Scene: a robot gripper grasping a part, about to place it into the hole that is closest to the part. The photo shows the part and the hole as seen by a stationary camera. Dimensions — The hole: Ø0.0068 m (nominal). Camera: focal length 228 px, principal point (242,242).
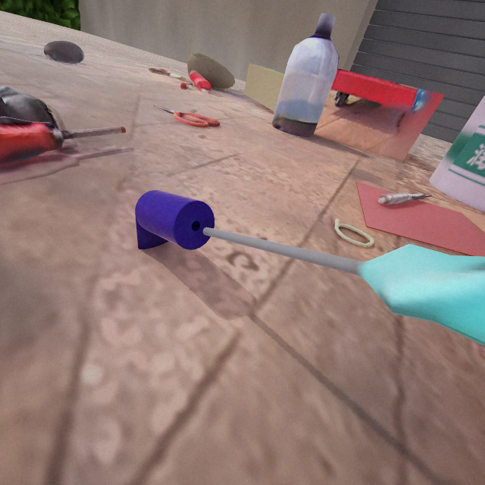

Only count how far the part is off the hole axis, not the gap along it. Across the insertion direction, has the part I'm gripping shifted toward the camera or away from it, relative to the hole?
It has shifted away from the camera.
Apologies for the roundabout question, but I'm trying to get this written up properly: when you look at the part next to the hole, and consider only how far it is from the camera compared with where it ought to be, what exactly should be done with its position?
Move it closer to the camera
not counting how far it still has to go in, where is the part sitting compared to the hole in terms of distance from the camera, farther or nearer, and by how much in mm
farther, 2.6 mm
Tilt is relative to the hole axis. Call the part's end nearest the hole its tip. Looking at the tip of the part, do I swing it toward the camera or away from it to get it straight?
Toward
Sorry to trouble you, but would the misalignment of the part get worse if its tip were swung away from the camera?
Yes
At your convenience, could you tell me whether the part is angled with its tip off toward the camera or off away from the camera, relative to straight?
Away
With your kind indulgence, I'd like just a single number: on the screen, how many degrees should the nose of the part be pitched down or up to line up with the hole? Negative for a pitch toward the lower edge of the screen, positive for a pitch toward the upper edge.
+4°
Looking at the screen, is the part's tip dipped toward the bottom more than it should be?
Yes
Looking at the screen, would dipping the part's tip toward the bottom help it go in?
No
